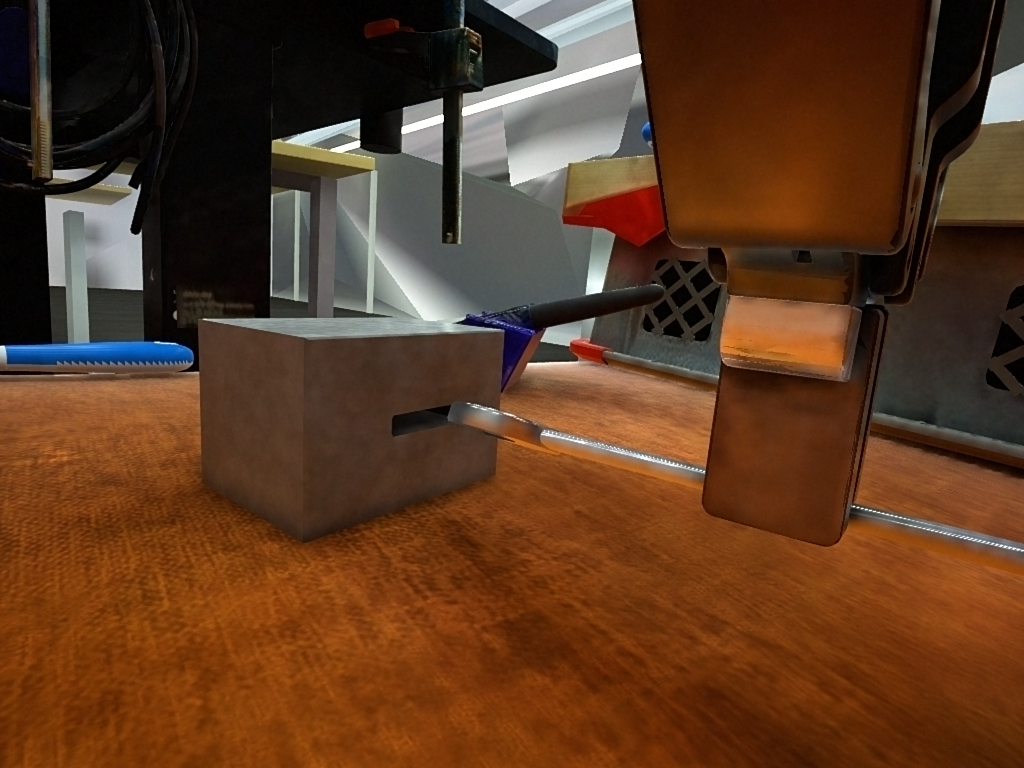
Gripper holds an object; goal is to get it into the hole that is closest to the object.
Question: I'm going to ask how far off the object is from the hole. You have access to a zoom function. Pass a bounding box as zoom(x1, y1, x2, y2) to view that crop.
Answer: zoom(360, 210, 820, 670)
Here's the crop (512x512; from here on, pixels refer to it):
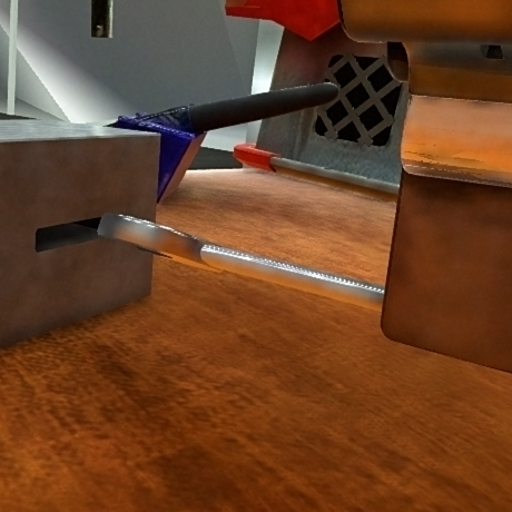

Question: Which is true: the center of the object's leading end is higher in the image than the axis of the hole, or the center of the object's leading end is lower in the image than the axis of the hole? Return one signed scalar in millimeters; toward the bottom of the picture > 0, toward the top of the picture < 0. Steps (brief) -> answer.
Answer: Leading end at (117, 231), hole at (80, 231)
Gap along the axis ≈ 13.9 mm
Pushed straight in, it lands at (74, 220)
Its miss has a component of 9.0 px toward the top of the picture
Scale that way ≈ 4.12 px/mm
Offset = 9.0 / 4.12 = 2.2 mm
Answer: -2.2

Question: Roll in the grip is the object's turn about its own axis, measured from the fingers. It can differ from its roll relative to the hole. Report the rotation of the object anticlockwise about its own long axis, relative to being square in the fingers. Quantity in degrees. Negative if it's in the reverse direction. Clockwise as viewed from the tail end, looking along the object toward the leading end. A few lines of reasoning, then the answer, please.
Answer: Across its leading end, its midline runs from (114, 241) to (120, 221)
Square in the fingers, that would run from (116, 241) to (118, 221)
So it's rolled about 21° clockwise
Answer: -21

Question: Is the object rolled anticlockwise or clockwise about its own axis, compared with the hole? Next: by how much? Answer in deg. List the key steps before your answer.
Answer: Across its leading end, its midline runs from (114, 241) to (120, 221)
Matched to the hole, that would run from (117, 241) to (118, 221)
So it's rolled about 22° clockwise
Answer: Clockwise, 22°

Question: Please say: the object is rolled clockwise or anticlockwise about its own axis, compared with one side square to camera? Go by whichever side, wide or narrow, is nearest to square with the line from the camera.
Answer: Clockwise

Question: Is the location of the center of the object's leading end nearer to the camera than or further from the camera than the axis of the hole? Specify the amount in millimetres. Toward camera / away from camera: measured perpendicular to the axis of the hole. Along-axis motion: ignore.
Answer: Nearer, 3.3 mm

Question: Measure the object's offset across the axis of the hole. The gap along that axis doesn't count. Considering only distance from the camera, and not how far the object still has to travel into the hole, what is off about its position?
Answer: It is too close to the camera

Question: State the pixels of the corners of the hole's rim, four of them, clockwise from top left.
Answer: (35, 228), (120, 213), (119, 234), (34, 253)

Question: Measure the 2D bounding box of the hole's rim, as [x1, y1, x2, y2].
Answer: [34, 213, 120, 253]

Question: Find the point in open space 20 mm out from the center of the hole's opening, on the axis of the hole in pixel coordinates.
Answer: (144, 247)

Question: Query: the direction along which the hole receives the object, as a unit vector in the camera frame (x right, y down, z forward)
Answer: [-0.80, -0.15, 0.58]

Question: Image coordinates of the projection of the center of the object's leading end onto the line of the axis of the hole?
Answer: (124, 242)

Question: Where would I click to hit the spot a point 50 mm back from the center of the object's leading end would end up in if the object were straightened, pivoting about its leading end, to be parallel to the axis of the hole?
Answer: (321, 281)
